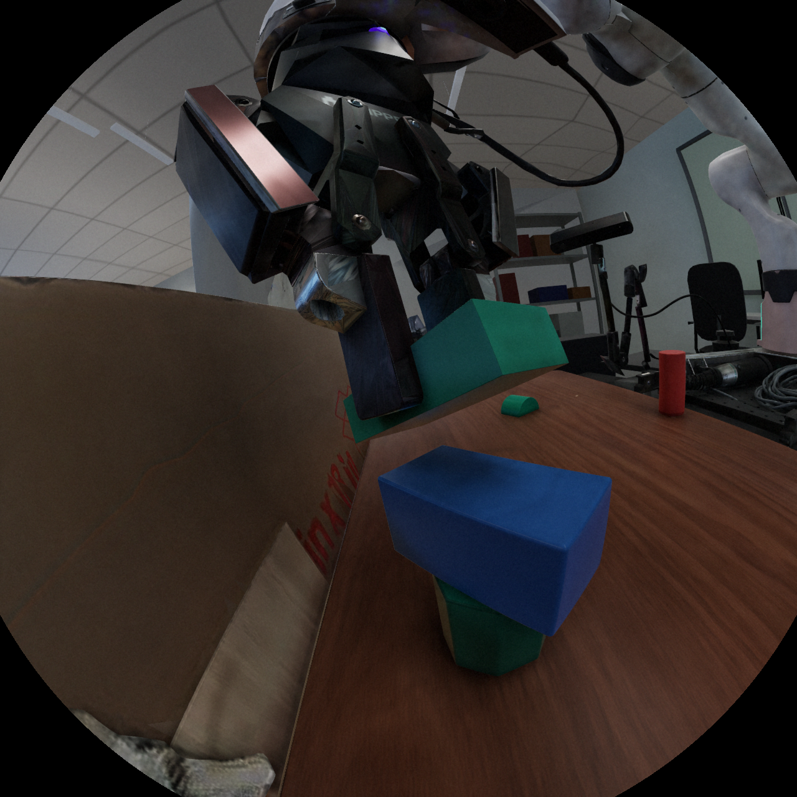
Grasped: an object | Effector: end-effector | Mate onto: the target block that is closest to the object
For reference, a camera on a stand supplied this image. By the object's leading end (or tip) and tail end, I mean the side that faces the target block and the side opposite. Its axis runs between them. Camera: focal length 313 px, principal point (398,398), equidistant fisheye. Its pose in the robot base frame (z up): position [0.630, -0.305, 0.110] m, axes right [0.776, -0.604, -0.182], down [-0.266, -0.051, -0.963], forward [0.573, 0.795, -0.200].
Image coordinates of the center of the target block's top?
(485,480)
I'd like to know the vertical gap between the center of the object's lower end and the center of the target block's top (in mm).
18
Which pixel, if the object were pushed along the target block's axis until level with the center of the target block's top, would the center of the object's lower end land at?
(456,470)
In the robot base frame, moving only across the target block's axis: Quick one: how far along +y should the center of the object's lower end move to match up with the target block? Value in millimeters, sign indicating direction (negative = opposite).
-11
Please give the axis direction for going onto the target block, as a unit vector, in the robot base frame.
[0.00, 0.00, -1.00]
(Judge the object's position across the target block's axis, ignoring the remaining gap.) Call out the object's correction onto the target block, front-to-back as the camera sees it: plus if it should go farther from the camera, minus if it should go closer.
-8 mm
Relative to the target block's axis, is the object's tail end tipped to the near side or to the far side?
far side
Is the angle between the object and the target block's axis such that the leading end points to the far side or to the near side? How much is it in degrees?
19 degrees to the near side
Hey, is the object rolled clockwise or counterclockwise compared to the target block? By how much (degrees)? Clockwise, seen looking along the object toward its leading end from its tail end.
0 degrees
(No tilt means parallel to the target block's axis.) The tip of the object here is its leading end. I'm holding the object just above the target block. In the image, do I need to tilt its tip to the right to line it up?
No
